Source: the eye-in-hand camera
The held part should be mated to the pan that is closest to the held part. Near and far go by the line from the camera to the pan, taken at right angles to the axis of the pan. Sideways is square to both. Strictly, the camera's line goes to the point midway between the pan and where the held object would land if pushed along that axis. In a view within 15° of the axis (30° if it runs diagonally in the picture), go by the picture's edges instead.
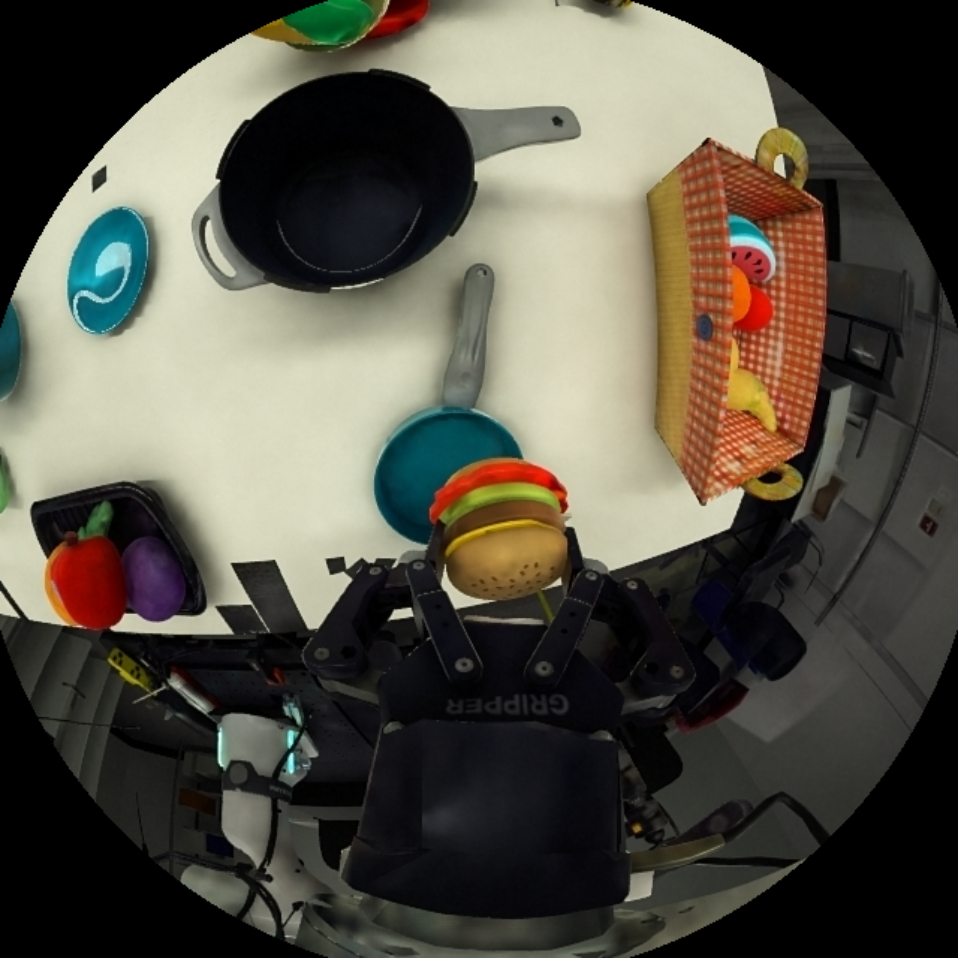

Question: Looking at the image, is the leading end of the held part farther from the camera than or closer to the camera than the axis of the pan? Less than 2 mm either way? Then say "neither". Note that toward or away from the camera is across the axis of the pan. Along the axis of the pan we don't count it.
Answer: closer
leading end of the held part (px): (492, 487)
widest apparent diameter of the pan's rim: 149 px
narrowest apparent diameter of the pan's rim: 128 px
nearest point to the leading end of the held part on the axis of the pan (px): (466, 523)
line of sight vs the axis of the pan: 32°
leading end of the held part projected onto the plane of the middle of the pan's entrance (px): (473, 454)
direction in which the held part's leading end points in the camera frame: [-0.14, -0.80, 0.59]
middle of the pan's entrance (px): (452, 485)
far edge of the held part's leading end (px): (505, 509)
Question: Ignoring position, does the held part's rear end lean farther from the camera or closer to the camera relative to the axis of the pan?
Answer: farther
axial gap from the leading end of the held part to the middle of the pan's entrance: 47.2 mm
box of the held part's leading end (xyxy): [443, 455, 541, 513]
